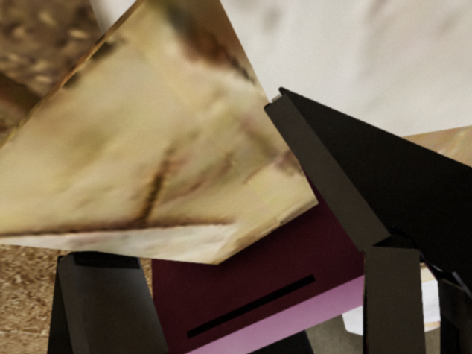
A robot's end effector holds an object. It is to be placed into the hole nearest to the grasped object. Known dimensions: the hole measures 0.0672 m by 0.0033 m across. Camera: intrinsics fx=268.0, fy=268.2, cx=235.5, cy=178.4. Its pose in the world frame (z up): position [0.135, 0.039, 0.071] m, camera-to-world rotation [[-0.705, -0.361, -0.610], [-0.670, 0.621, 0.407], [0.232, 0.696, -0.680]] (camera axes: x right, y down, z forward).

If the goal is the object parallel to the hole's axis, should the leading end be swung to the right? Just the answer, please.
No
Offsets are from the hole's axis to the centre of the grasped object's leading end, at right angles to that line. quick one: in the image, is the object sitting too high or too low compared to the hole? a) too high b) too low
a
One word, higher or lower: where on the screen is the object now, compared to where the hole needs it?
higher
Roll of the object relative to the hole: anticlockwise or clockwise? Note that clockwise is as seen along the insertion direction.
Anticlockwise
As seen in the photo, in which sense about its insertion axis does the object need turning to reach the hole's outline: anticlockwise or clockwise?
clockwise
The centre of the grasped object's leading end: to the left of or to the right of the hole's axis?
Right
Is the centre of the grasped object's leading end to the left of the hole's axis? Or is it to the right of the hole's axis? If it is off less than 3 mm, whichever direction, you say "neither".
Right
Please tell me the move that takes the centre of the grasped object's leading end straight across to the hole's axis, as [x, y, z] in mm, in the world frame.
[6.4, 19.4, 28.0]
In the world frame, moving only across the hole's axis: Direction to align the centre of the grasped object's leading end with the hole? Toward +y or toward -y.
+y
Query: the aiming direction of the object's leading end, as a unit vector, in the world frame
[-0.96, 0.23, -0.19]
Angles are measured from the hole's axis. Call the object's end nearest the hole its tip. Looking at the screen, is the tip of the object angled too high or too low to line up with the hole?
Too high
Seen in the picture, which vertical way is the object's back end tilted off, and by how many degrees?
Down, 12°
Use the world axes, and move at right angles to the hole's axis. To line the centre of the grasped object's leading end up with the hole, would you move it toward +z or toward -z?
+z
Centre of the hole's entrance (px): (247, 307)
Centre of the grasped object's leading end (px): (264, 233)
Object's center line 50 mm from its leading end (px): (209, 206)
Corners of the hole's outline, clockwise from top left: (186, 331), (312, 273), (316, 280), (187, 339)
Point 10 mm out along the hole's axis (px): (237, 303)
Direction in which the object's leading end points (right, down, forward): [0.48, 0.36, 0.80]
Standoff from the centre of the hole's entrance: 3.7 mm
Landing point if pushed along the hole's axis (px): (267, 236)
